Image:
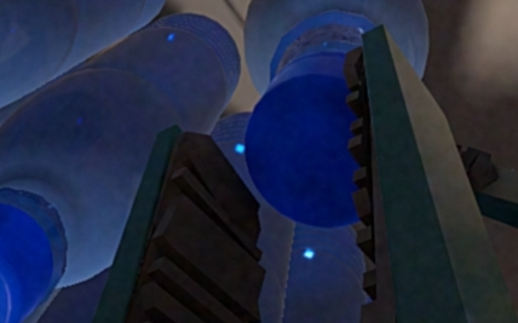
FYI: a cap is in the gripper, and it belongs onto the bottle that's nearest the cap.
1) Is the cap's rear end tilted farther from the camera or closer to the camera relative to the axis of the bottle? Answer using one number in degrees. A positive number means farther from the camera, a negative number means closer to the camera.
5
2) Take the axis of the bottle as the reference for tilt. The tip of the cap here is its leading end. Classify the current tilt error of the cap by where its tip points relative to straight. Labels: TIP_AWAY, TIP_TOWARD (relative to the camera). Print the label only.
TIP_TOWARD
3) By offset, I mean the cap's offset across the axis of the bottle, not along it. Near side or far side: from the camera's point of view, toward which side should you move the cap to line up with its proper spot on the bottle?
Near side
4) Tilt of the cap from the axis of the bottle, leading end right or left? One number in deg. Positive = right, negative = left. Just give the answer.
10
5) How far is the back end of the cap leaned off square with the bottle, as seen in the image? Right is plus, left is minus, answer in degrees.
-10°
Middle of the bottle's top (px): (335, 98)
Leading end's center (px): (332, 122)
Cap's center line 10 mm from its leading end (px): (322, 146)
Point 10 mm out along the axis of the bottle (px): (335, 115)
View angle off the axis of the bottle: 18°
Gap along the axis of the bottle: 5.6 mm
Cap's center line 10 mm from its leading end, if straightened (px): (332, 142)
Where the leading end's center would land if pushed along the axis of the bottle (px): (332, 112)
